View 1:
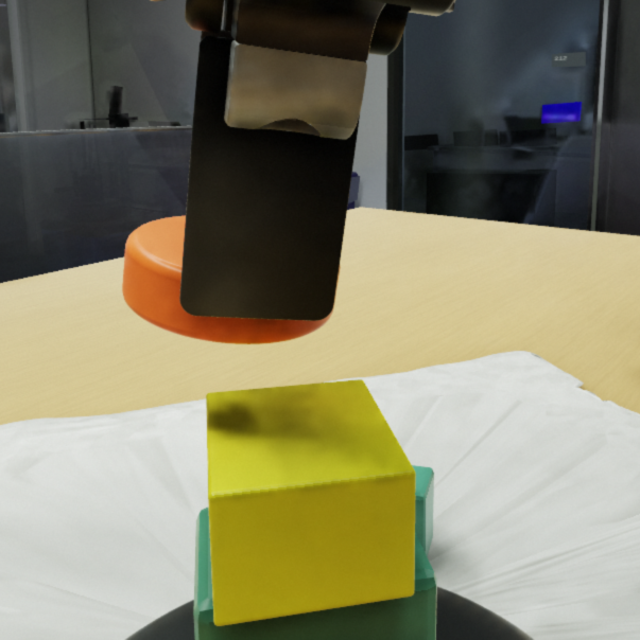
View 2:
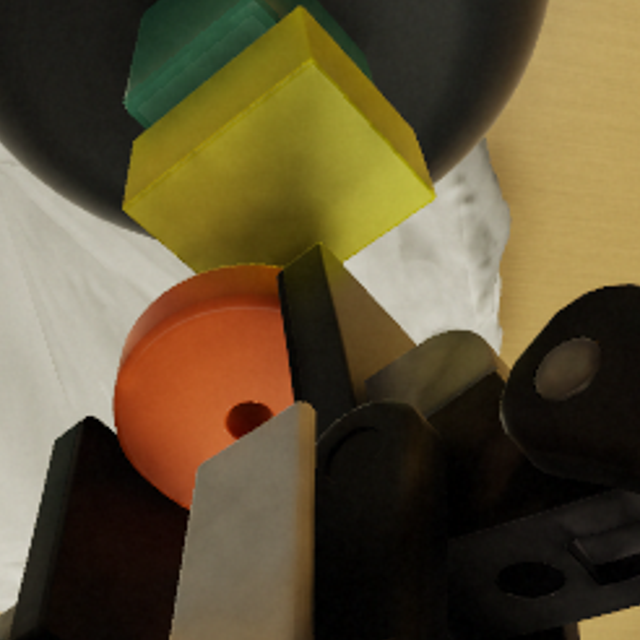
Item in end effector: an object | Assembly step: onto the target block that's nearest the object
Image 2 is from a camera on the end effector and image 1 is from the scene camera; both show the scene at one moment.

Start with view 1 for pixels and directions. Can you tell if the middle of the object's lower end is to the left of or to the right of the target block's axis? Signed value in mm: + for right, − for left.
-10.8
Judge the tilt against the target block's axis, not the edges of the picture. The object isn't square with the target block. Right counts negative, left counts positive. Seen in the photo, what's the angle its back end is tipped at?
-8°
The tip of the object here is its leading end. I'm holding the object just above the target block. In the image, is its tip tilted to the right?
No
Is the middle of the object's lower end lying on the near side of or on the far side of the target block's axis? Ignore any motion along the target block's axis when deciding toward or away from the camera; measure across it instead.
far side
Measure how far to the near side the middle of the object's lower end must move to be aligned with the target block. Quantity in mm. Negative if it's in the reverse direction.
14.0
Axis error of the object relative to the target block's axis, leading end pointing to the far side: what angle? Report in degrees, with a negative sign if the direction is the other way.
6
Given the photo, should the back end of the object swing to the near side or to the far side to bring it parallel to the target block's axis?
far side
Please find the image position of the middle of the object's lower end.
(230, 302)
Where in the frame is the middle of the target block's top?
(298, 426)
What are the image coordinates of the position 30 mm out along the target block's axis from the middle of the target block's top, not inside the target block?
(295, 245)
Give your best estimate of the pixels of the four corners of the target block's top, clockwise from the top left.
(204, 391), (363, 377), (418, 470), (206, 495)
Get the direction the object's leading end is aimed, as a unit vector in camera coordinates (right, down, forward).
[-0.16, 0.95, 0.27]
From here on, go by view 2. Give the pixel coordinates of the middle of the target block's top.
(280, 204)
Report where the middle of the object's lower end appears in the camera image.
(249, 376)
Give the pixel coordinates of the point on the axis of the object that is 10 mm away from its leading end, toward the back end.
(250, 418)
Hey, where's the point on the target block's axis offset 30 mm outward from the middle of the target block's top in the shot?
(291, 344)
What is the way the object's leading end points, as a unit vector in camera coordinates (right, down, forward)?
[0.03, -0.44, 0.90]
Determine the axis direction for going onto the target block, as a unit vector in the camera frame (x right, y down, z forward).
[0.02, -0.59, 0.80]
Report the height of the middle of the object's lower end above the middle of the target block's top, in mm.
17.4 mm
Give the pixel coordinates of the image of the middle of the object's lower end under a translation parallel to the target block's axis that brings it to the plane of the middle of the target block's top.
(247, 298)
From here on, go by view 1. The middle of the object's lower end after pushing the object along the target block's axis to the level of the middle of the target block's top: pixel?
(233, 395)
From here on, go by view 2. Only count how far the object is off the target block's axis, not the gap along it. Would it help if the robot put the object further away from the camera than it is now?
No
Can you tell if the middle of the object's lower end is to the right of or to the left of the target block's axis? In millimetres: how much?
left, 5.5 mm
